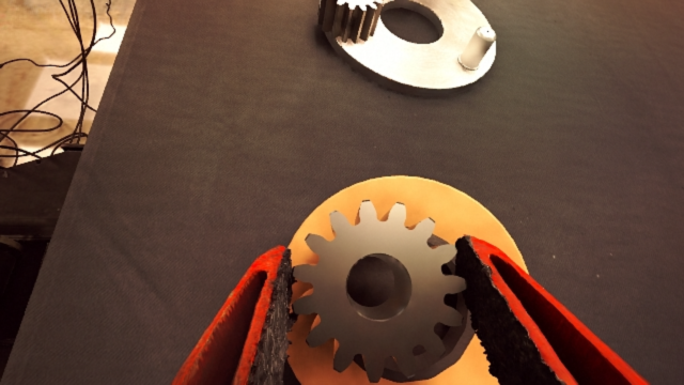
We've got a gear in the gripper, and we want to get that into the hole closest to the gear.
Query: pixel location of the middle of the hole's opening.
[401, 301]
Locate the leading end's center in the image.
[369, 281]
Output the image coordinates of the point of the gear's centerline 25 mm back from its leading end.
[378, 286]
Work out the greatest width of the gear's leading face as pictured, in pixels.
141 px
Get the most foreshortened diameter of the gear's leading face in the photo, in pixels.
135 px
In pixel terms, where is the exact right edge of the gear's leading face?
[438, 281]
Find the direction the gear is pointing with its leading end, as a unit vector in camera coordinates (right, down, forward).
[-0.01, 0.20, 0.98]
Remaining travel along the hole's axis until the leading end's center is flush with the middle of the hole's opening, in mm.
Can't tell exactly when looking along the axis: probably 3 to 16 mm. A look from the side would settle it.
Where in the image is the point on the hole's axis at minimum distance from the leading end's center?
[404, 304]
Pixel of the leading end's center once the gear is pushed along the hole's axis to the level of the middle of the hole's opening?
[369, 279]
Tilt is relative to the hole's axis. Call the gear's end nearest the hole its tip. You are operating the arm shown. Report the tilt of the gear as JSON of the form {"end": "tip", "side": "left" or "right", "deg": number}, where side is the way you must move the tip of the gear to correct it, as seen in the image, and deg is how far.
{"end": "tip", "side": "right", "deg": 5}
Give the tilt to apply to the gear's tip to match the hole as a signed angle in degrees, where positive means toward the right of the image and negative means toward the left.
+5°
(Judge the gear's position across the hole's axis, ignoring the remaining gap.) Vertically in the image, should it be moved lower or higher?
Lower
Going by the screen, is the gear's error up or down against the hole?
The error is up on the screen.
